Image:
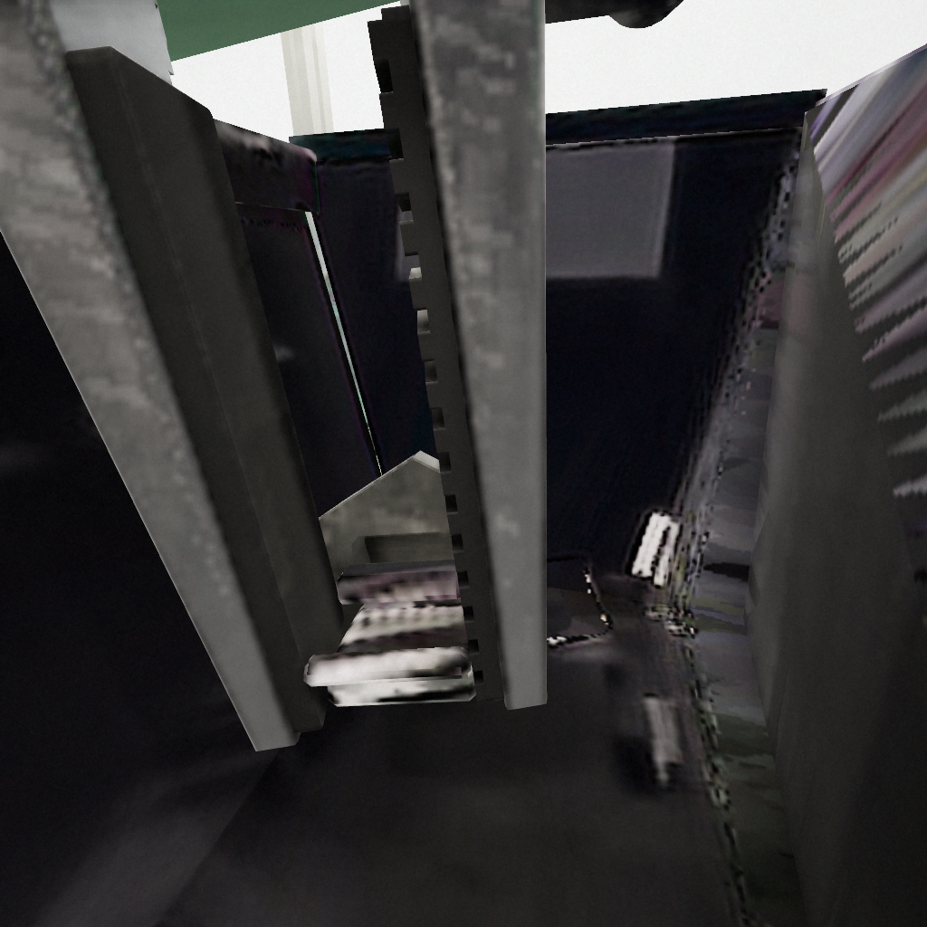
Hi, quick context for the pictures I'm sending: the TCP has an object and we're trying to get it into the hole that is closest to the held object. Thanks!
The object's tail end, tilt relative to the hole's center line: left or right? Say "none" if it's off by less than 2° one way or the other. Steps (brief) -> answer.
Leading end at (411, 595)
20 mm back along its center line: (393, 653)
If it were straight, that would be at (402, 646)
The difference has a component of 9.7 px left
At about 8.51 px/mm, that's 9.7 / 8.51 = 1.1 mm
Its tail end leans asin(1.1 / 20) = 3° that way, so its leading end points right
So: Left
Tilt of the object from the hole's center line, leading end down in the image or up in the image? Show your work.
Leading end at (411, 595)
20 mm back along its center line: (393, 653)
If it were straight, that would be at (402, 646)
The difference has a component of 7.4 px down in the image
At about 8.3 px/mm, that's 7.4 / 8.3 = 0.9 mm
Its tail end leans asin(0.9 / 20) = 3° that way, so its leading end points up in the image
So: Up
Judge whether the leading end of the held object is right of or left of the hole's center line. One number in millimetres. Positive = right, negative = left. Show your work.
Leading end at (411, 595), hole at (419, 575)
Gap along the axis ≈ 12.3 mm
Pushed straight in, it lands at (415, 575)
Its miss has a component of 3.7 px left
Scale that way ≈ 5.68 px/mm
Offset = 3.7 / 5.68 = 0.7 mm
So: -0.7
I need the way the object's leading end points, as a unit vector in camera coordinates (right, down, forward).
[0.02, -0.10, 0.99]
